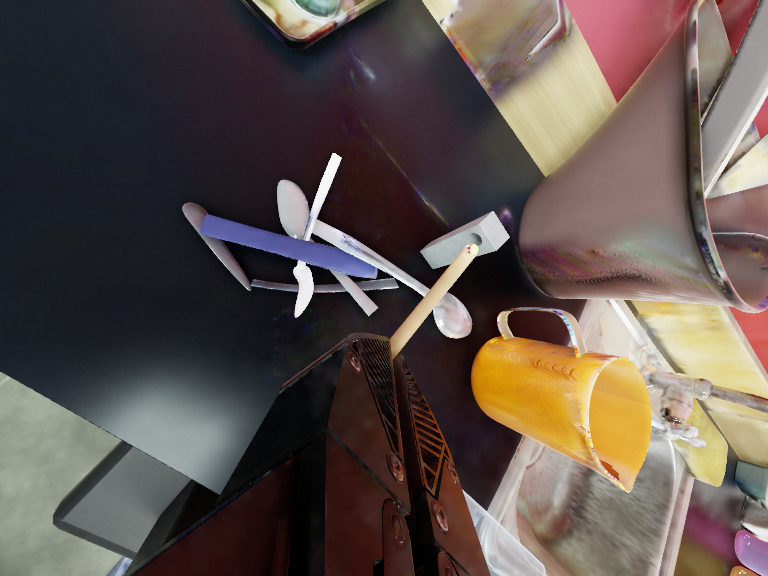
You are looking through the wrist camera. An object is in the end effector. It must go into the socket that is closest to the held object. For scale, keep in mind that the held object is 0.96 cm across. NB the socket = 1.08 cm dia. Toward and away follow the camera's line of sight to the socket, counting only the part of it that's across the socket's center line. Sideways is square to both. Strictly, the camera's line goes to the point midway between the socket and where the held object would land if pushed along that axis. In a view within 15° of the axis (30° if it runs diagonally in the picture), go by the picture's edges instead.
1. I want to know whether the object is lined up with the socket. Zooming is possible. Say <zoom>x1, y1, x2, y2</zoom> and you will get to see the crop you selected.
<zoom>410, 200, 510, 300</zoom>
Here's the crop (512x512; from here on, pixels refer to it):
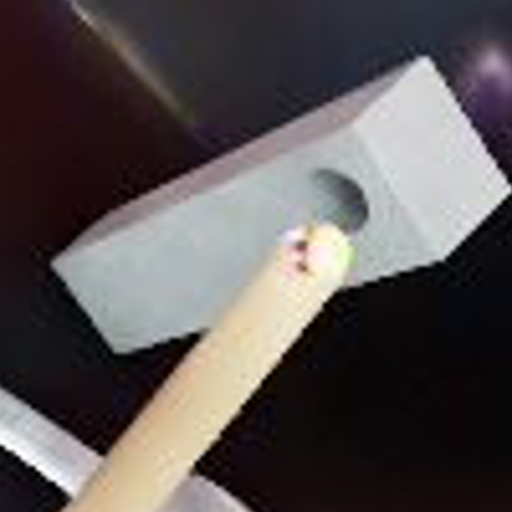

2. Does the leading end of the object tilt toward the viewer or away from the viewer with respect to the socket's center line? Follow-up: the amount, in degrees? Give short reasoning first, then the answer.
If it were straight, the object would be seen about 49° from end-on
It's seen about 38° from end-on
Its back end leans 49 - 38 = 11° toward the viewer, so its leading end points away from the viewer
=> Away, 11°

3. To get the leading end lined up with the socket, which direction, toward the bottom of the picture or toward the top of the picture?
Up
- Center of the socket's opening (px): (333, 201)
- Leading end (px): (328, 239)
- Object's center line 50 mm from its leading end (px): (148, 462)
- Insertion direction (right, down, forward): [0.71, -0.62, 0.34]
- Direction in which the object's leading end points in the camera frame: [0.61, -0.60, 0.51]
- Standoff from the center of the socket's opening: 5.8 mm
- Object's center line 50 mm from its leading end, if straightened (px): (89, 467)
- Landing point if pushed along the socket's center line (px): (352, 215)
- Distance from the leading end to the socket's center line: 3.3 mm
